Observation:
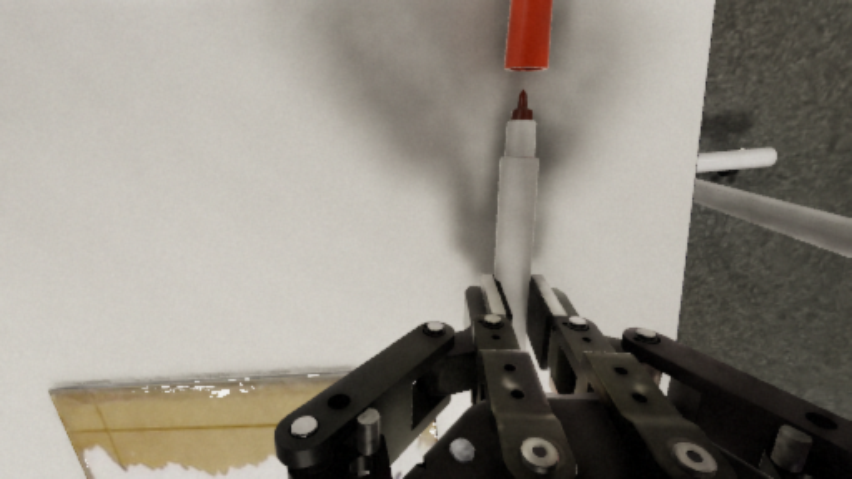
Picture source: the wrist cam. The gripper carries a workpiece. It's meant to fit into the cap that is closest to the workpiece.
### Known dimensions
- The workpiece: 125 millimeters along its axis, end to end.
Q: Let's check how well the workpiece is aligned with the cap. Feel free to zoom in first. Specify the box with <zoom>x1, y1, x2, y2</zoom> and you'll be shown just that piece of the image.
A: <zoom>430, 30, 600, 200</zoom>
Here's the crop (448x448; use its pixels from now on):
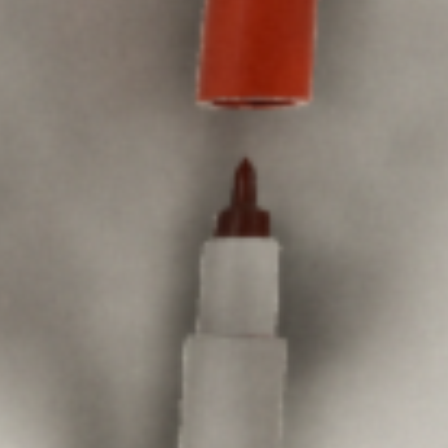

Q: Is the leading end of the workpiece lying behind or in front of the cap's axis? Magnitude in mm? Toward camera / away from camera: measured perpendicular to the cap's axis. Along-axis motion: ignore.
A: Can't tell exactly from this view: somewhere between 21 mm in front and 4 mm behind. I'd look again from closer, or from another side.

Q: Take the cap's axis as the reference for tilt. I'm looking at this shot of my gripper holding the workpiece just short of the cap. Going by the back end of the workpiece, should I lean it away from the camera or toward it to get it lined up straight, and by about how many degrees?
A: Away from the camera, 8.3°

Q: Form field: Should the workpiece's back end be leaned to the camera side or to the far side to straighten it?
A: The back end should be leaned 8.3° to the far side.
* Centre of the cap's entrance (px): (252,104)
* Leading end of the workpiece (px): (246,156)
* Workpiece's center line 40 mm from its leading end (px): (230,431)
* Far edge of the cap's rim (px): (251,108)
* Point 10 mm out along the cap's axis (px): (246,177)
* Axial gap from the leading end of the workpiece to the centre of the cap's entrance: 7 mm
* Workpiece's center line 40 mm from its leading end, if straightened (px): (224,426)
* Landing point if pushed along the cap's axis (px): (250,104)
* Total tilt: 8.4°
